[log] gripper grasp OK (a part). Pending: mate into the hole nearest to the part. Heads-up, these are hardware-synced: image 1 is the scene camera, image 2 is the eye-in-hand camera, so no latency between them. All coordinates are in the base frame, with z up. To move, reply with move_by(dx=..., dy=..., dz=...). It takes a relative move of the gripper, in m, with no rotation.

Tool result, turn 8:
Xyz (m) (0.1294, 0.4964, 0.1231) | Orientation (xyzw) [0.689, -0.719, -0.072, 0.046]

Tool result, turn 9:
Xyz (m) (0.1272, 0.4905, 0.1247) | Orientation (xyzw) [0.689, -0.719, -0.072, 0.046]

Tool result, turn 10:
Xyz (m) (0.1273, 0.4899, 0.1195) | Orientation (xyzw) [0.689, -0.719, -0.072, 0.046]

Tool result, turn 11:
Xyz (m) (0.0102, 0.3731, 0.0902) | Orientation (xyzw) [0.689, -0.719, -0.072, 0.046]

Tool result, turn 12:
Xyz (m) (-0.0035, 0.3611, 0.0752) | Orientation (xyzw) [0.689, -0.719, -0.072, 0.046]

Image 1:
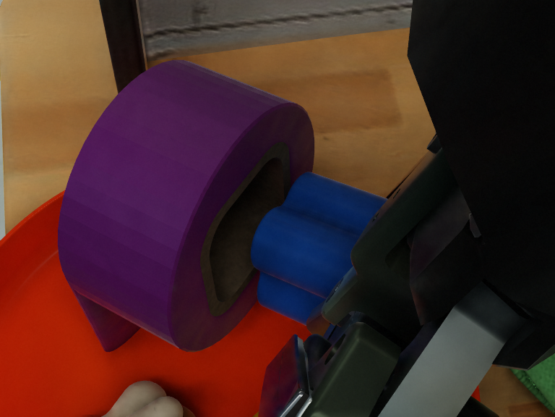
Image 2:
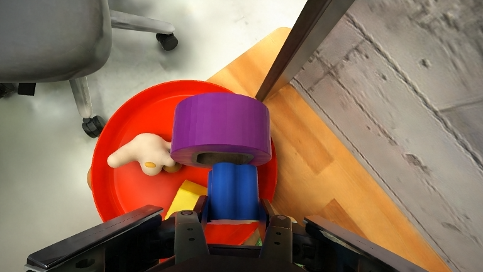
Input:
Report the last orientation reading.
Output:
[0.689, -0.719, -0.072, 0.046]
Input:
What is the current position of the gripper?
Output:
(-0.0035, 0.3611, 0.0752)
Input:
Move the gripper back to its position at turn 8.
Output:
move_by(dx=0.1329, dy=0.1353, dz=0.0479)
